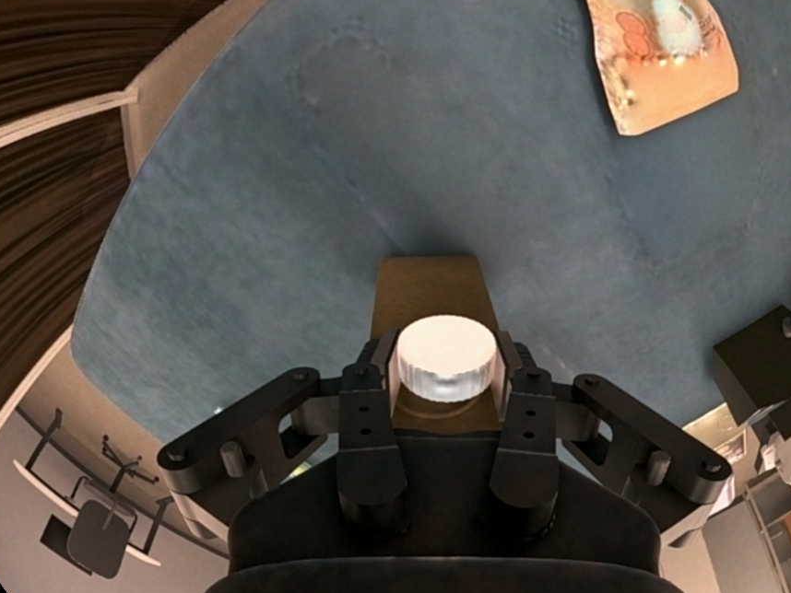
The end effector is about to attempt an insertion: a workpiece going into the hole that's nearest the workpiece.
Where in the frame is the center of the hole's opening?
[434, 378]
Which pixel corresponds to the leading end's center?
[446, 368]
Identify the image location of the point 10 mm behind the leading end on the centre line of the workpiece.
[446, 349]
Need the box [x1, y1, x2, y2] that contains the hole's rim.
[389, 348, 479, 414]
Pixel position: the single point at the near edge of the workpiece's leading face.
[446, 402]
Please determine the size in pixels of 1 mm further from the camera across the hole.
1.7
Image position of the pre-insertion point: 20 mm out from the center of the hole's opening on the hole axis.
[434, 345]
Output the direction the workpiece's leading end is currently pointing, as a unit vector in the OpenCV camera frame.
[-0.02, 0.89, 0.46]
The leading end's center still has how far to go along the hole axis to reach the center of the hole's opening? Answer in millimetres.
12 mm
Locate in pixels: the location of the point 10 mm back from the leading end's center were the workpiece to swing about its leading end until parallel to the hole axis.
[446, 350]
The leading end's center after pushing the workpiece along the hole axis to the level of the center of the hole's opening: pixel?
[445, 387]
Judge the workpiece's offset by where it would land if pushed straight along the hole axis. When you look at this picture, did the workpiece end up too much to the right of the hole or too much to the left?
right
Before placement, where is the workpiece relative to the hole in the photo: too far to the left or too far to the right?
It's too far to the right.
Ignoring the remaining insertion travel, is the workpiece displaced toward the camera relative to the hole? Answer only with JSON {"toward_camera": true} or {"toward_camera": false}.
{"toward_camera": true}
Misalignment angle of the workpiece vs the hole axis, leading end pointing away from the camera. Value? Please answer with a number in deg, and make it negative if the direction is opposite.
-5
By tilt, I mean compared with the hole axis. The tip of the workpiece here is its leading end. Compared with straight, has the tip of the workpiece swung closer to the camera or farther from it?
closer
